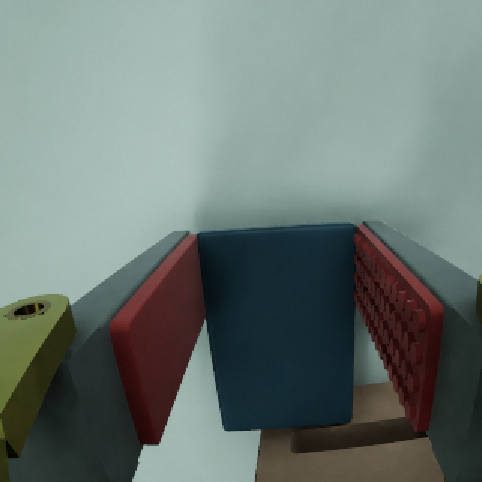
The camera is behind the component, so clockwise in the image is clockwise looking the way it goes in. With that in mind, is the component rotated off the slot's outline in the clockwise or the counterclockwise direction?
It's rotated off in the counterclockwise direction.
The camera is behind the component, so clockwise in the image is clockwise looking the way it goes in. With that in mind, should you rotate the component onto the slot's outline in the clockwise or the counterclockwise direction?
Rotate it in the clockwise direction.
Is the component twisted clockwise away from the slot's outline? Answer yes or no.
No
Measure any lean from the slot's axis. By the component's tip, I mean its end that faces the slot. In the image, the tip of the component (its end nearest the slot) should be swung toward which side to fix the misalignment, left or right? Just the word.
right
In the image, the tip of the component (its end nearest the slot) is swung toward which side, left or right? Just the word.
left
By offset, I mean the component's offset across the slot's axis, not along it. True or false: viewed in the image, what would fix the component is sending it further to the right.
True
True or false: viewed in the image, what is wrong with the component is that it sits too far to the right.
False
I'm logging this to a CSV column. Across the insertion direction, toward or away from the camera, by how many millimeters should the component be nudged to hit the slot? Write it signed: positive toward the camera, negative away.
7
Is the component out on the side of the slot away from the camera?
Yes
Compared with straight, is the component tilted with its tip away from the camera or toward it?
It's tilted with its tip toward the camera.
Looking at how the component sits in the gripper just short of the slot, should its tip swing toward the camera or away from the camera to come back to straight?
Its tip should swing 7° away from the camera.
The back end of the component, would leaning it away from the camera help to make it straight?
No
